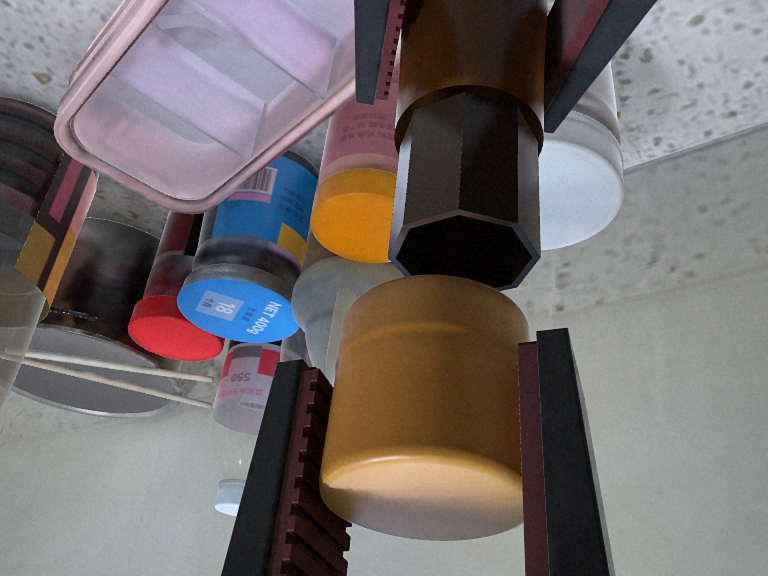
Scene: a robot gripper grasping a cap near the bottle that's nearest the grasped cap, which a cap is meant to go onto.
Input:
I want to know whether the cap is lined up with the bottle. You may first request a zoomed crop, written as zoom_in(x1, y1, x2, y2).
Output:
zoom_in(200, 100, 670, 570)
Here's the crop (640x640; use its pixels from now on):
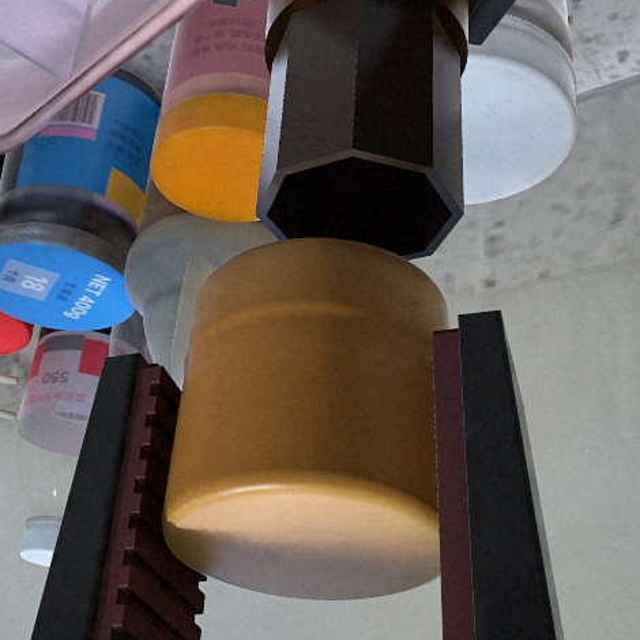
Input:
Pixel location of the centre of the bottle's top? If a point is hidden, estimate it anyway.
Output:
[357, 215]
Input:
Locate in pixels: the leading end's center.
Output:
[320, 315]
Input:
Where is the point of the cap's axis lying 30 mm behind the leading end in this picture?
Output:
[310, 533]
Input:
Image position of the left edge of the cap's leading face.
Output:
[195, 309]
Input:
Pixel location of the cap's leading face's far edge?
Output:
[318, 380]
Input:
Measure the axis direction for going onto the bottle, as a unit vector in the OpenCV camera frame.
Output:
[0.09, -0.84, 0.53]
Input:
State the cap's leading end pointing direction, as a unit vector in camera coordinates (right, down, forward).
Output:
[0.08, -0.79, 0.61]
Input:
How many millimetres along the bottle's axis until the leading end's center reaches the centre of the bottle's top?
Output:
14.9 mm
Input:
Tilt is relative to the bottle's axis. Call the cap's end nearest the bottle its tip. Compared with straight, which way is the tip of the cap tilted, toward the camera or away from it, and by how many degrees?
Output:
Away from the camera, 5°
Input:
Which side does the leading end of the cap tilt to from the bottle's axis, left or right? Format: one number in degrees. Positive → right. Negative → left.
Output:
-1
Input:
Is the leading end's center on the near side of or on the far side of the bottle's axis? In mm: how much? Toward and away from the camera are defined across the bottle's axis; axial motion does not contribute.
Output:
Far side, 1.8 mm
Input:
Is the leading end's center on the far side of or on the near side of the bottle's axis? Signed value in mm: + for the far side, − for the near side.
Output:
1.8
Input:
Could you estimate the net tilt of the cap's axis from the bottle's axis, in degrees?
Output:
6°
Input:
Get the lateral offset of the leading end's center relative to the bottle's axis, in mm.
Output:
4.6 mm
